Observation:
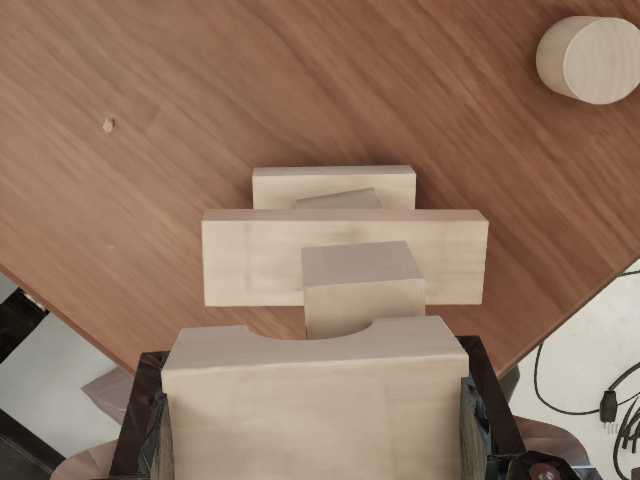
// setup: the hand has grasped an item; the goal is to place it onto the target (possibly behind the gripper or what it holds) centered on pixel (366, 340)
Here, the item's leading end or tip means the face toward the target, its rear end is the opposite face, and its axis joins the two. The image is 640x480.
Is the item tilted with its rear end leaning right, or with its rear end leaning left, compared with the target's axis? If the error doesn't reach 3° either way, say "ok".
ok
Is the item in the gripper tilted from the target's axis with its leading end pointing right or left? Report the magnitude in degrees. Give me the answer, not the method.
left, 1°
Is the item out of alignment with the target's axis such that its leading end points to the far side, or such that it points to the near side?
far side
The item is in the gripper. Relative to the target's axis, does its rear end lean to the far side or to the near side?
near side
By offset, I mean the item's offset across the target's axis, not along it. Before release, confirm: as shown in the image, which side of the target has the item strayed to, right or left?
Left
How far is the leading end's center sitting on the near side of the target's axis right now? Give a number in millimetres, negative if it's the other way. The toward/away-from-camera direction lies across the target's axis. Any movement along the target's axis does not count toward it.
-6.0
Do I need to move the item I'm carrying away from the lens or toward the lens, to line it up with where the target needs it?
I need to move it toward the lens.
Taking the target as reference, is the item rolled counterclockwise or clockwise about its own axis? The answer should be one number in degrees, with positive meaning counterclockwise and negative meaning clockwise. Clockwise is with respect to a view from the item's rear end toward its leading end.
-1
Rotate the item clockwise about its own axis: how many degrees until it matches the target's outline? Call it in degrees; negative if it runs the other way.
-1
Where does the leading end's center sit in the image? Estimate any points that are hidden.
(313, 379)
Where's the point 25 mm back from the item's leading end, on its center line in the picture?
(317, 424)
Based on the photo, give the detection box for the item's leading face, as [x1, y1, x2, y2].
[180, 314, 441, 443]
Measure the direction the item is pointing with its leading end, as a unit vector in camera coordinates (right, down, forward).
[-0.04, -0.19, 0.98]
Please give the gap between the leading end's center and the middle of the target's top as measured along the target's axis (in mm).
4.3 mm
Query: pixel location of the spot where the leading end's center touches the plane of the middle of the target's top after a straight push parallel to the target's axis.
(313, 370)
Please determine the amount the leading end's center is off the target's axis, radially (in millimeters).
15.2 mm
